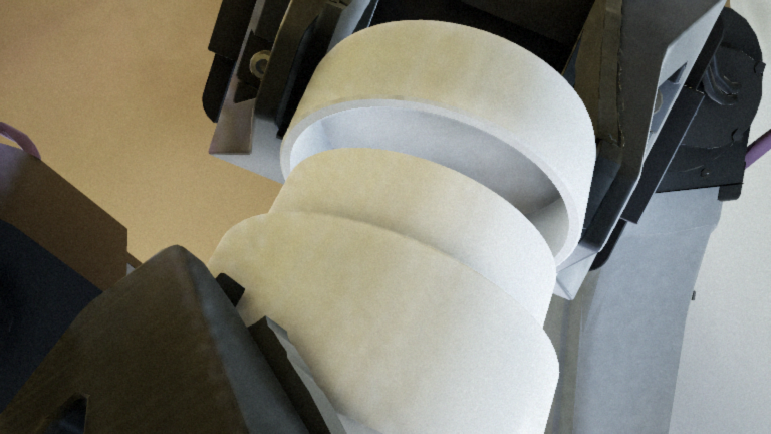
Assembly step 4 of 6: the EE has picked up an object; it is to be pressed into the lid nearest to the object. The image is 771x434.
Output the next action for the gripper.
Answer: Swing the object's tail end 4° right, pivoting on its leading end. Shift the object 3 mm to the far side. Then slide it straight in.
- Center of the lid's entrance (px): [424, 205]
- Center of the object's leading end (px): [414, 243]
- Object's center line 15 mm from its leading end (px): [360, 375]
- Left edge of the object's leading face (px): [284, 192]
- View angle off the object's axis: 61°
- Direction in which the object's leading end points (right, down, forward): [0.35, -0.79, 0.50]
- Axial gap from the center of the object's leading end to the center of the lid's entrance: 6 mm
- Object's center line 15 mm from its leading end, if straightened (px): [370, 379]
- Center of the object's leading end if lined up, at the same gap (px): [408, 254]
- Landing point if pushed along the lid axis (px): [430, 193]
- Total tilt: 4°
